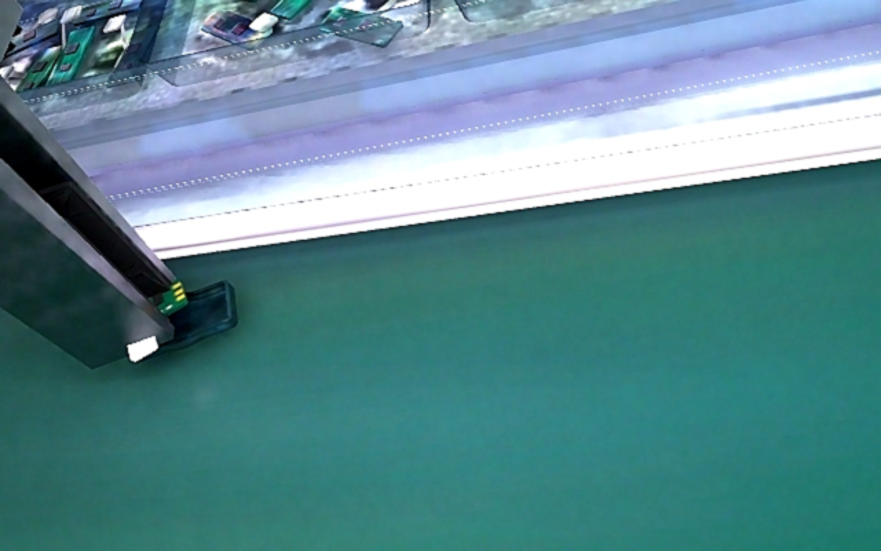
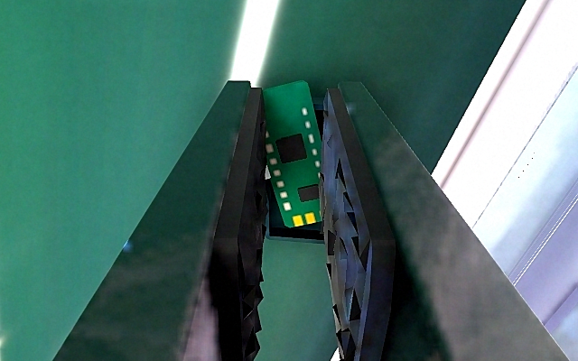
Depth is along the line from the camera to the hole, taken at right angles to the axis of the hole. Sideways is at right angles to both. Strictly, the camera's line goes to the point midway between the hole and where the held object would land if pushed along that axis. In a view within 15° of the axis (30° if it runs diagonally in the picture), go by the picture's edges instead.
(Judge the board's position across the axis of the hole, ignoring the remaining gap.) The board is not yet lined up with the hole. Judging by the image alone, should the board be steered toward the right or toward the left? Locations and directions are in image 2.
Toward the right
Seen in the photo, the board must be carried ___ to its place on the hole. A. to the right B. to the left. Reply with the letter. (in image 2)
A
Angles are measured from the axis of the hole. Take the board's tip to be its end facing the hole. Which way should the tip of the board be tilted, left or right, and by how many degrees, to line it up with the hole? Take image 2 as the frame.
Right, 7 degrees
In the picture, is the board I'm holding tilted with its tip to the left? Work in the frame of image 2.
Yes
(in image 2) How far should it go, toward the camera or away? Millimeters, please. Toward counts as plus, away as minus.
-7.8 mm
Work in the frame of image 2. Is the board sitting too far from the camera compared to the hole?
No
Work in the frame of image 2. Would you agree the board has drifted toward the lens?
Yes
